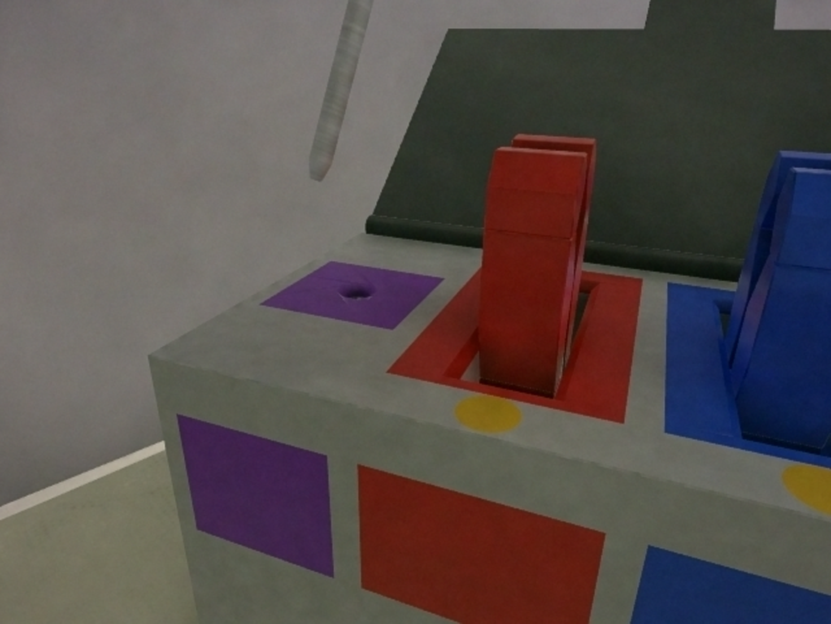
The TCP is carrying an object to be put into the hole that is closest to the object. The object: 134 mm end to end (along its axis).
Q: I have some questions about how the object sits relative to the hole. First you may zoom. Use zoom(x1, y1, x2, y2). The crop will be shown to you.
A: zoom(60, 40, 390, 370)
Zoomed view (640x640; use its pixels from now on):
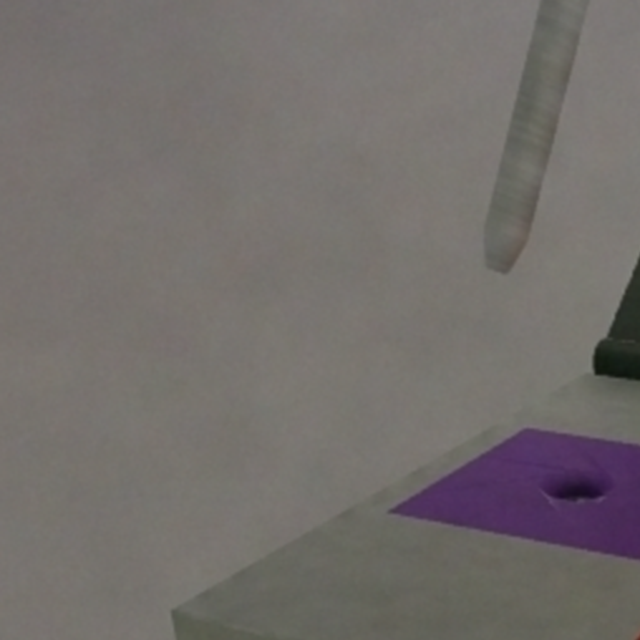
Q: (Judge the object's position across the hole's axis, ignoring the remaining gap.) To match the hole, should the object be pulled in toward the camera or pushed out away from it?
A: Pushed out
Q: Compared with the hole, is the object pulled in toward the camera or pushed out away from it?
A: Pulled in
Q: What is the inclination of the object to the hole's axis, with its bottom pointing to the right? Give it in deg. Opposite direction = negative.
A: -17
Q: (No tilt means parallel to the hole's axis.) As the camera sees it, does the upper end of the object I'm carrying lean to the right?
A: Yes
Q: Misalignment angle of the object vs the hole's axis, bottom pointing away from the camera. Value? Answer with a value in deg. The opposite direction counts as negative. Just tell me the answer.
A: -11
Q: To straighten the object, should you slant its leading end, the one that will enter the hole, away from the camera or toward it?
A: away
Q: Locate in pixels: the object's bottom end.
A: (496, 271)
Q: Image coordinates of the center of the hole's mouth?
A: (577, 485)
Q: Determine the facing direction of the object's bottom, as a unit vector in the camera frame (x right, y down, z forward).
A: [-0.28, 0.94, 0.18]
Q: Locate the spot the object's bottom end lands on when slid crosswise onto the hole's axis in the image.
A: (571, 262)
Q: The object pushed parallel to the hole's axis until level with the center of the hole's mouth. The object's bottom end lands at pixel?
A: (509, 503)
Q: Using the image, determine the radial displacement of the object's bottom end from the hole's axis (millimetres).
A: 10.0
